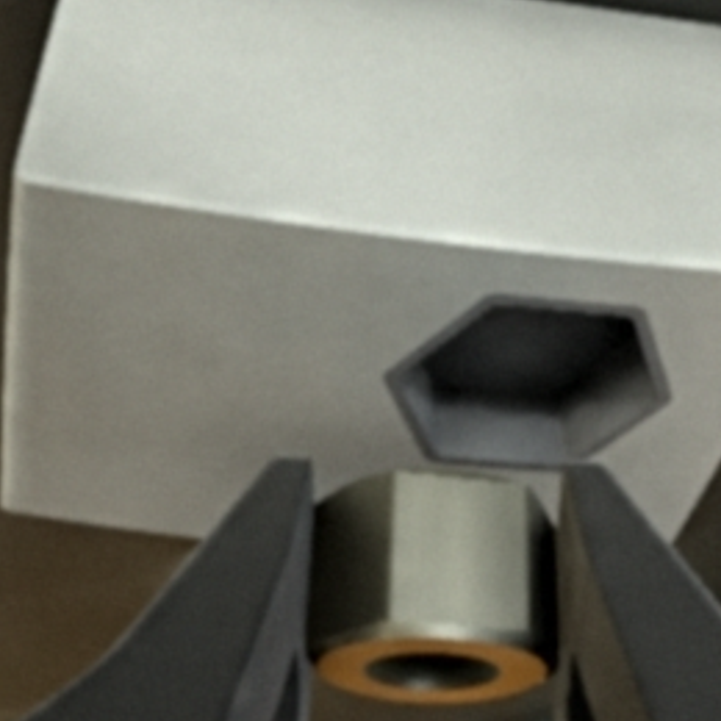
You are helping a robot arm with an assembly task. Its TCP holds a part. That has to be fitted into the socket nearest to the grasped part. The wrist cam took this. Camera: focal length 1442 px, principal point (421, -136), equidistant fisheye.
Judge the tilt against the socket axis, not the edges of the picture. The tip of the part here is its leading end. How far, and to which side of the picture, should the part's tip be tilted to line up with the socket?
5.4° to the left
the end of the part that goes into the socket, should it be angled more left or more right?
left
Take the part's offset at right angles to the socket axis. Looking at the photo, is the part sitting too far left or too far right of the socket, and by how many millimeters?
Too far left, 8.4 mm
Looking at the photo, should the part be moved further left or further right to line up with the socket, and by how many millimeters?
Further right, 8.4 mm
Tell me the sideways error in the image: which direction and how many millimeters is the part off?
Left, 8.4 mm
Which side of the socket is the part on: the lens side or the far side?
the far side
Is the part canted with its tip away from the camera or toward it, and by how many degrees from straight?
Tip toward the camera, 11.1°
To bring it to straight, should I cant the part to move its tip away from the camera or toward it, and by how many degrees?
Tip away from the camera, 11.1°
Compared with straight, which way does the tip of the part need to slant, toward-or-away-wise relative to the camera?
Away from the camera
